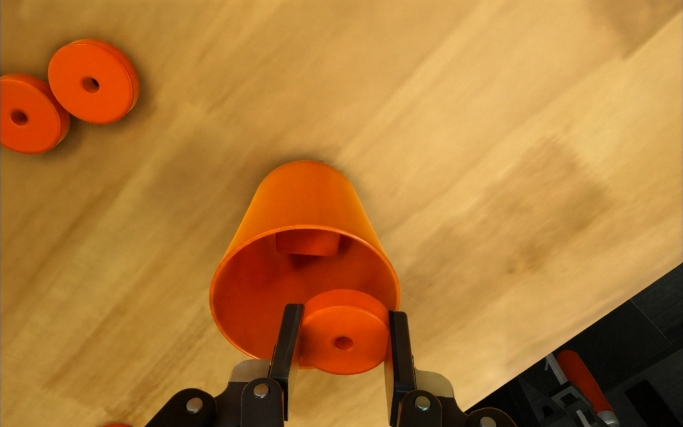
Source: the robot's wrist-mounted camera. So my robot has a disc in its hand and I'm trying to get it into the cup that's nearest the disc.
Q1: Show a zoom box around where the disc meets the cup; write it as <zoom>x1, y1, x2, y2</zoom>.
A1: <zoom>80, 7, 500, 427</zoom>
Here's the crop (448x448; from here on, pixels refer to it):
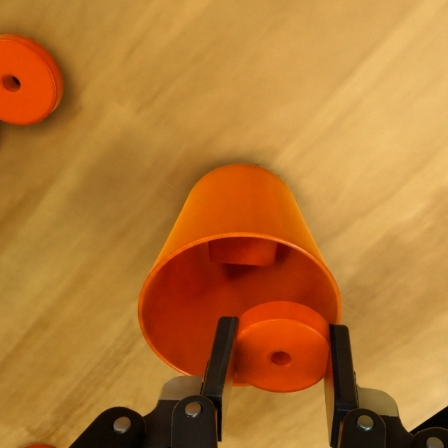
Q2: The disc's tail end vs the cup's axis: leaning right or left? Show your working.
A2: Leading end at [282, 338]
10 mm back along its center line: [281, 359]
If it were straight, that would be at [284, 358]
The difference has a component of 2.8 px left
At about 2.85 px/mm, that's 2.8 / 2.85 = 1.0 mm
Its tail end leans asin(1.0 / 10) = 6° that way, so its leading end points right
Answer: Left
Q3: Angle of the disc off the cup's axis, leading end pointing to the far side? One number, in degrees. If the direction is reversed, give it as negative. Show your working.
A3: Leading end at [282, 338]
10 mm back along its center line: [281, 359]
If it were straight, that would be at [284, 358]
The difference has a component of 0.1 px to the far side
At about 2.02 px/mm, that's 0.1 / 2.02 = 0.0 mm
Its tail end leans asin(0.0 / 10) = 0° that way
Answer: 0
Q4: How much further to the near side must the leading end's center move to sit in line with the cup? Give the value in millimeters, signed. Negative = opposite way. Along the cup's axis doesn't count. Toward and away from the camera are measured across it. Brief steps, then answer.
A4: Leading end at [282, 338], cup at [241, 318]
Gap along the axis ≈ 11.8 mm
Pushed straight in, it lands at [279, 316]
Its miss has a component of 0.5 px to the far side
Scale that way ≈ 1.94 px/mm
Offset = 0.5 / 1.94 = 0.3 mm
Answer: 0.3
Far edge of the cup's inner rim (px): [246, 384]
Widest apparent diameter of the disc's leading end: 99 px
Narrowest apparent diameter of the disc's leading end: 72 px
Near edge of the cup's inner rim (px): [234, 237]
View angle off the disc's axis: 45°
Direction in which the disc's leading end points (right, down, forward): [0.03, -0.53, 0.85]
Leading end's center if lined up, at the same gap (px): [241, 340]
